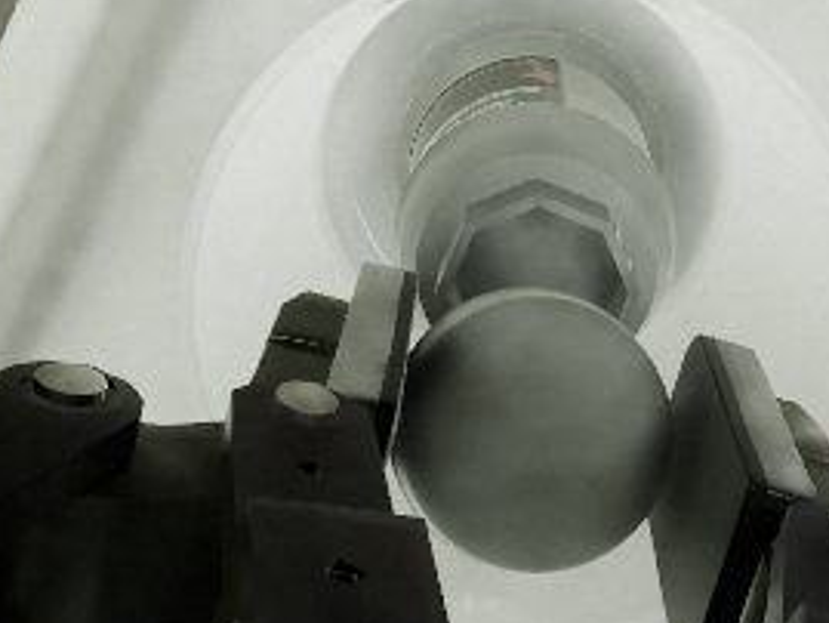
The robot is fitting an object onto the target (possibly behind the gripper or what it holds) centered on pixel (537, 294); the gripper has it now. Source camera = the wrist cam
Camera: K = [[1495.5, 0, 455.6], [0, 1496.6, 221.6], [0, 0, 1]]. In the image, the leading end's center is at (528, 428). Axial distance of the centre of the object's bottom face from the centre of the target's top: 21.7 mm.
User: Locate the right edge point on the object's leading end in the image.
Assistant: (667, 420)
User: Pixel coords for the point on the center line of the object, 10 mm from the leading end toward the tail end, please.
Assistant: (538, 434)
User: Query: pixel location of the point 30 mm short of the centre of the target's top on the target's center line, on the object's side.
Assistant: (543, 387)
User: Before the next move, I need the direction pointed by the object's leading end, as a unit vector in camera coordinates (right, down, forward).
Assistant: [-0.06, 0.07, 1.00]
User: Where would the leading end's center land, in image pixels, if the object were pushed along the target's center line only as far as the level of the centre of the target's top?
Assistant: (525, 357)
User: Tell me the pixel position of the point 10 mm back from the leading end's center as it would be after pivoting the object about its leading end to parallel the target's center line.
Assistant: (529, 467)
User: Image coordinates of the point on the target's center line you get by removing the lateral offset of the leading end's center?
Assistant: (541, 358)
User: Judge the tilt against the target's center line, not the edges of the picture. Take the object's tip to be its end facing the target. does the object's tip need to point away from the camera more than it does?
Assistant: no
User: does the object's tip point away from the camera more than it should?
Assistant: yes
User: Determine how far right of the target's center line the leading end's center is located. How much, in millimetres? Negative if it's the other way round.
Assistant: -1.9
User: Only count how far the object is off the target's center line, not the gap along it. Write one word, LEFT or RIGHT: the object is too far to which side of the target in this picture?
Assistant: LEFT
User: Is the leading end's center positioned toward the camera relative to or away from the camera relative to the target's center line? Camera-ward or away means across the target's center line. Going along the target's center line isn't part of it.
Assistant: away
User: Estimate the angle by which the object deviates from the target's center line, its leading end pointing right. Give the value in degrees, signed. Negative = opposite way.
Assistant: -6
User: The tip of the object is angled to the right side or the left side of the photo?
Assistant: It is angled to the left side.
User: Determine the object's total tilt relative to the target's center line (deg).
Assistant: 21 degrees
